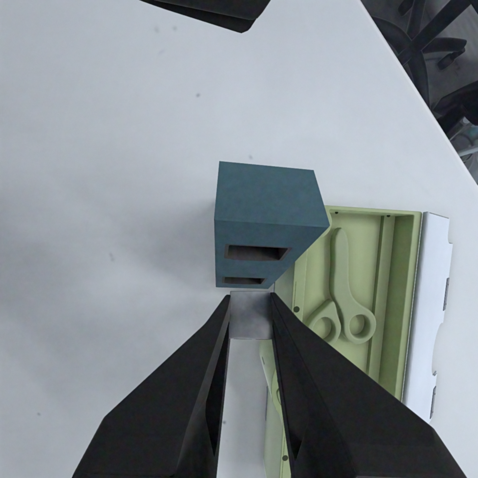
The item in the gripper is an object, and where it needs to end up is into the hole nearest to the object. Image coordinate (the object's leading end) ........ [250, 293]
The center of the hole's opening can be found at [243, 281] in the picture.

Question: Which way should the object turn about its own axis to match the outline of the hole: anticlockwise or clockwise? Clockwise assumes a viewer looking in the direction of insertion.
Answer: Clockwise
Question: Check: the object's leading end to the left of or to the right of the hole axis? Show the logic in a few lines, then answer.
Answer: Leading end at [250, 293], hole at [243, 281]
Gap along the axis ≈ 8.0 mm
Pushed straight in, it lands at [249, 280]
Its miss has a component of 6.1 px to the right
Scale that way ≈ 1.52 px/mm
Offset = 6.1 / 1.52 = 4.0 mm
Final answer: Right
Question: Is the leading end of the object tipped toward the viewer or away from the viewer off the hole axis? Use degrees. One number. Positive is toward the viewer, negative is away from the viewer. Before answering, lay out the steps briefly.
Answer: If it were straight, the object would be seen about 77° from end-on
It's seen about 77° from end-on
Its rear end leans 77 - 77 = 0°
Final answer: 0
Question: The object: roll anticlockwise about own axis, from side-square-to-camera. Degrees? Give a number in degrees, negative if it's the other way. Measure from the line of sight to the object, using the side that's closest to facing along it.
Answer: -1
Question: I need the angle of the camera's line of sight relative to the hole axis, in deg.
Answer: 74°
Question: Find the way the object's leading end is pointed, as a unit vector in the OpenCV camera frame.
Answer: [0.01, -0.87, 0.50]
